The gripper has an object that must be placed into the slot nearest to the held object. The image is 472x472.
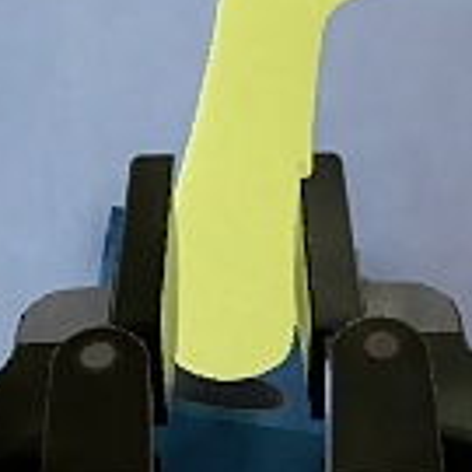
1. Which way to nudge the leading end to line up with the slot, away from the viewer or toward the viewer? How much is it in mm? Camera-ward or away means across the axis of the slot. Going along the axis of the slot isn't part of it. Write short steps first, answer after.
Leading end at x=223, y=374, slot at x=209, y=386
Gap along the axis ≈ 2.3 mm
Pushed straight in, it lands at x=220, y=384
Its miss has a component of 5.0 px away from the viewer
Scale that way ≈ 2.81 px/mm
Offset = 5.0 / 2.81 = 1.8 mm
=> toward, 1.8 mm

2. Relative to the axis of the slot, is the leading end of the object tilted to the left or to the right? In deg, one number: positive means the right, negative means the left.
2

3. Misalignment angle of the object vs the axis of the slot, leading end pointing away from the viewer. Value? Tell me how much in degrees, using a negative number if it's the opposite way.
28

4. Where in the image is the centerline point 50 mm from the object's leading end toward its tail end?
x=251, y=202

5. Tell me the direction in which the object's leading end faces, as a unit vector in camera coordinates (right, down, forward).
[-0.11, 0.67, 0.74]

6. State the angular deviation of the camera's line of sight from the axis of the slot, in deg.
59°

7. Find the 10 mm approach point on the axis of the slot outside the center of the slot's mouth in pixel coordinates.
x=220, y=340
